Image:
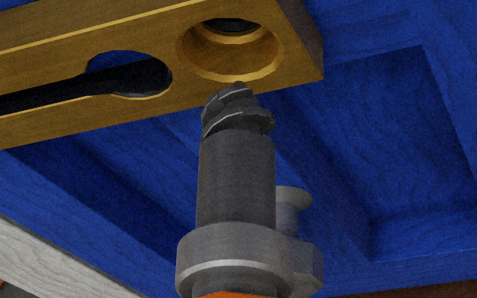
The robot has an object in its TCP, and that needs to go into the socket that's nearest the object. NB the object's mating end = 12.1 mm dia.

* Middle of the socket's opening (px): (229, 50)
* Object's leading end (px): (239, 83)
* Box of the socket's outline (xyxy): [180, 19, 278, 77]
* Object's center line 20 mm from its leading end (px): (236, 184)
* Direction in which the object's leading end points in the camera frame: [-0.01, -0.87, 0.48]
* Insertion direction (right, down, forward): [0.00, -0.93, 0.37]
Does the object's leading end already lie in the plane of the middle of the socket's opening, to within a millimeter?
No
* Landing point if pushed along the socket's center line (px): (240, 18)
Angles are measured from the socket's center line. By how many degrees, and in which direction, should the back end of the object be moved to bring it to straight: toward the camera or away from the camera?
7°, away from the camera
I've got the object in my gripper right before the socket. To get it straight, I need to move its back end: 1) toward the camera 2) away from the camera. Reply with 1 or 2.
2
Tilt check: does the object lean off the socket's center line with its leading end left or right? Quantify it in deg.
0°
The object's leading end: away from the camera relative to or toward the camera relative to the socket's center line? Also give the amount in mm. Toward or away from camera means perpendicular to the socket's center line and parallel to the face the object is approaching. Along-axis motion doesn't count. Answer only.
9.5 mm toward
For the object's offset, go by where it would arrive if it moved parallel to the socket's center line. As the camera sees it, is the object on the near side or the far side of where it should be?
the near side
